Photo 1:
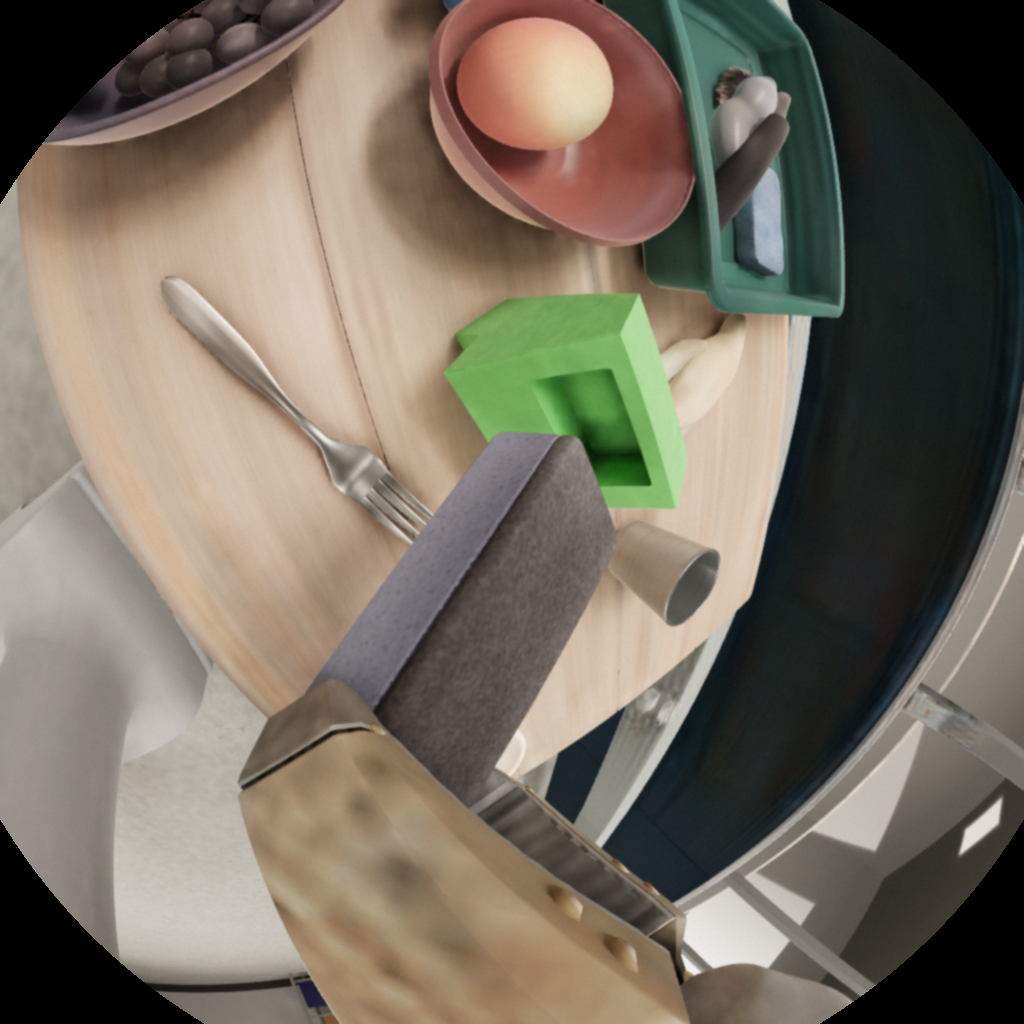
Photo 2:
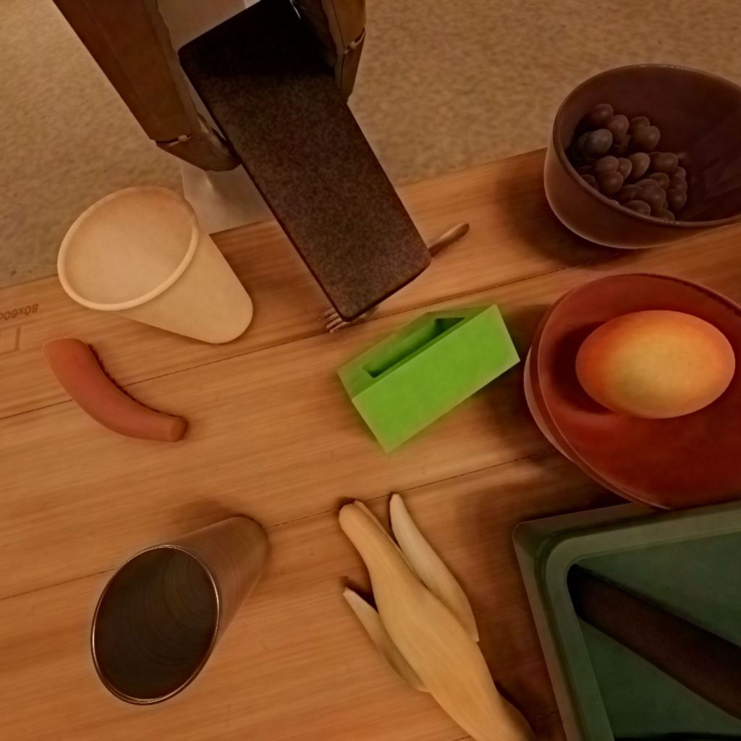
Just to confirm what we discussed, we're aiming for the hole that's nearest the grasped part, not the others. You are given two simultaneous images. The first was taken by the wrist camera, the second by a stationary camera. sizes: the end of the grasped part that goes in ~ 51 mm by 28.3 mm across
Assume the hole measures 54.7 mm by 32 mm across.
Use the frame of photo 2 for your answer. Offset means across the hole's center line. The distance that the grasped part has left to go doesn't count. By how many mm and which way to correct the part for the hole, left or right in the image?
1.2 mm left

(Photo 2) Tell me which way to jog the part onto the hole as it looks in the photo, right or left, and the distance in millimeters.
Left, 1.2 millimeters

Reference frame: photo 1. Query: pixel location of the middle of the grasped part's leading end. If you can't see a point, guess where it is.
(566, 485)

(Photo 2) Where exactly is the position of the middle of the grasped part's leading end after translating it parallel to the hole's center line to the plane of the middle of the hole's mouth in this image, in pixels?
(410, 343)

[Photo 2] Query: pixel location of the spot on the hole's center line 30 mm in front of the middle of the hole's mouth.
(381, 294)

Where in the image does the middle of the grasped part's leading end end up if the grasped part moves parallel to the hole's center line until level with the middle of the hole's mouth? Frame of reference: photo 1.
(590, 432)

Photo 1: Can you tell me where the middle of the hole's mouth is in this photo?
(594, 435)

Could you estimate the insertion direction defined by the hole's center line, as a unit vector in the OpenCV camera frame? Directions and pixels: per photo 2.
[0.51, 0.82, 0.26]

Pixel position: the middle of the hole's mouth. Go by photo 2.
(409, 344)

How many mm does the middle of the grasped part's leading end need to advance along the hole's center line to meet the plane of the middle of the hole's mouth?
27.5 mm

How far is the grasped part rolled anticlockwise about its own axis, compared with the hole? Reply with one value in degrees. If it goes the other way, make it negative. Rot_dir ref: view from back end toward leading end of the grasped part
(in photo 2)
-4

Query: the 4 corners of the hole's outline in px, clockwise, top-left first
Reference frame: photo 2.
(361, 367), (436, 318), (466, 317), (373, 378)

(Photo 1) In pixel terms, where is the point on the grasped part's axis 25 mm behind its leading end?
(529, 545)

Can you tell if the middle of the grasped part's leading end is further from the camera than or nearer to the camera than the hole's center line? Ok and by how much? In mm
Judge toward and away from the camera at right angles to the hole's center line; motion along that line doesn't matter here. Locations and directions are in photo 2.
1.5 mm further

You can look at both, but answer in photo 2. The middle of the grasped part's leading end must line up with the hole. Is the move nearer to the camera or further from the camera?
Nearer

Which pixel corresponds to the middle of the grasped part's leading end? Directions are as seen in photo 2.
(385, 297)

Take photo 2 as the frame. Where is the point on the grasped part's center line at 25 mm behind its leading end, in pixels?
(359, 254)

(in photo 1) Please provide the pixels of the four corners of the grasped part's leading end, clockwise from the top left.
(504, 428), (582, 432), (620, 537), (554, 523)

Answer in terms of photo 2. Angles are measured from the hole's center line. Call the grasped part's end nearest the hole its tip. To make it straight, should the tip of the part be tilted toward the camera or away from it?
The tip should be tilted 7° away from the camera.

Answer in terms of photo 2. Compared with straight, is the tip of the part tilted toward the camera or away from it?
The tip is tilted 7° toward the camera.
